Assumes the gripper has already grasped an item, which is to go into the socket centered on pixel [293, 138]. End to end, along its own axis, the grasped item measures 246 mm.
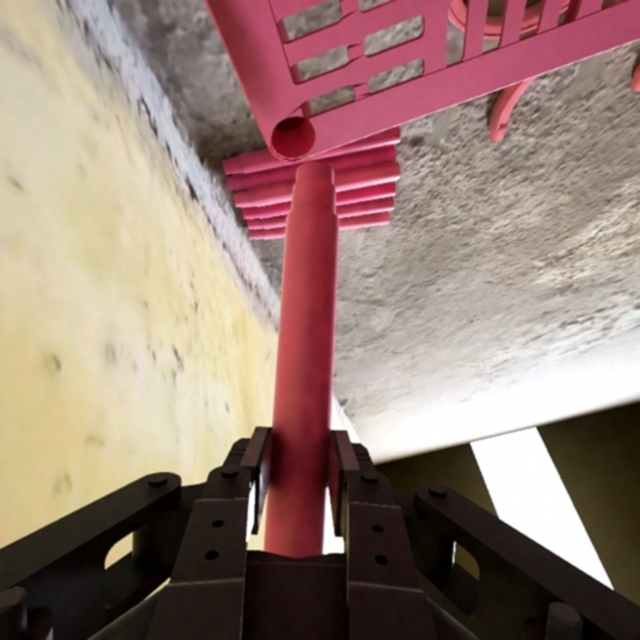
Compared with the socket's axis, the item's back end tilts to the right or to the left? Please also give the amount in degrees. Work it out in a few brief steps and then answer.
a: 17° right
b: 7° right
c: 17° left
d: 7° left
Leading end at x=315, y=172
50 mm back along its center line: x=310, y=272
If it were straight, that would be at x=338, y=252
The difference has a component of 33.0 px to the left
At about 2.31 px/mm, that's 33.0 / 2.31 = 14.3 mm
Its back end leans asin(14.3 / 50) = 17° that way, so its leading end points to the right
Final answer: c

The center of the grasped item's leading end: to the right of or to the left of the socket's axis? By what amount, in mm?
5.7 mm right

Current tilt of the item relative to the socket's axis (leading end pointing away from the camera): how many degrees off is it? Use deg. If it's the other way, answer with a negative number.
-16

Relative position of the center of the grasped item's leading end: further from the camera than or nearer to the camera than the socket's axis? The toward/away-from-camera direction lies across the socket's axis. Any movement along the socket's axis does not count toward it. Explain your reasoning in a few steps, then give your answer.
Leading end at x=315, y=172, socket at x=293, y=138
Gap along the axis ≈ 14.9 mm
Pushed straight in, it lands at x=309, y=153
Its miss has a component of 19.3 px further from the camera
Scale that way ≈ 1.84 px/mm
Offset = 19.3 / 1.84 = 10.5 mm
Final answer: further
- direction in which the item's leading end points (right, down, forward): [0.05, -0.98, 0.20]
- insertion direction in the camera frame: [-0.19, -0.85, 0.48]
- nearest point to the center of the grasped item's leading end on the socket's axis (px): x=298, y=158
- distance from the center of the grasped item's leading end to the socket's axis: 12.0 mm
